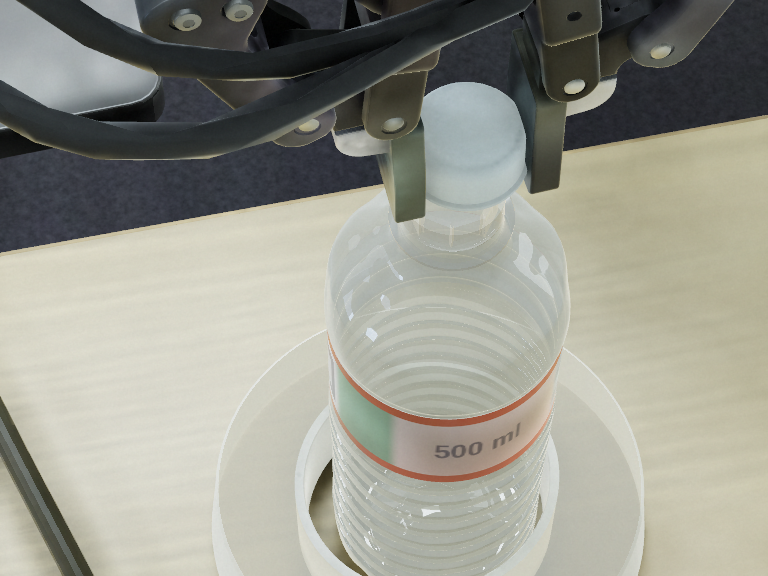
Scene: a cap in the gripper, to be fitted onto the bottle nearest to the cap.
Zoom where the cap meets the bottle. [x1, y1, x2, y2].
[340, 80, 560, 300]
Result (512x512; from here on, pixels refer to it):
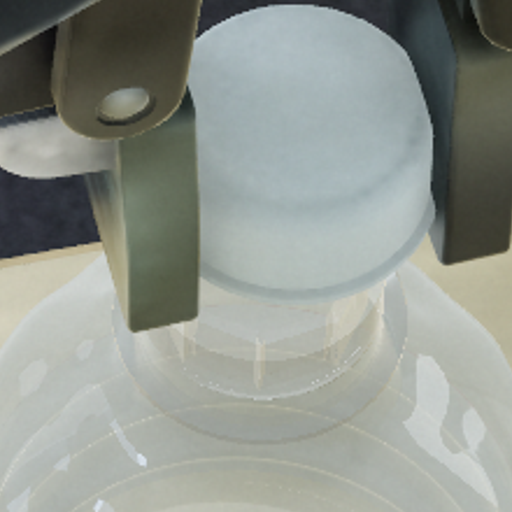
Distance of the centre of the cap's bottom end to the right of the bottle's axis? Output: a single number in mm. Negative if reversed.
2.5
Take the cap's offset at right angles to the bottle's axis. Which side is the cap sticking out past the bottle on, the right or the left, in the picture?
right
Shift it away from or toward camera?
Away
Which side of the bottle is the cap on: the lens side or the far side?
the lens side
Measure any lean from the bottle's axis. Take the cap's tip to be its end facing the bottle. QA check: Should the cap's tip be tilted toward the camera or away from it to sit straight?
The tip should be tilted 2° toward the camera.
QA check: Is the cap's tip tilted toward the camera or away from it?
The tip is tilted 2° away from the camera.
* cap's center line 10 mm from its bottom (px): [295, 125]
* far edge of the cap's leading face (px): [299, 58]
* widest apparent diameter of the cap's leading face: 294 px
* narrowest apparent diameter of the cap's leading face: 247 px
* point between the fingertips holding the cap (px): [290, 212]
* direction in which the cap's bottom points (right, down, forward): [0.01, 0.48, 0.88]
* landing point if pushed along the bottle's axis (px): [286, 271]
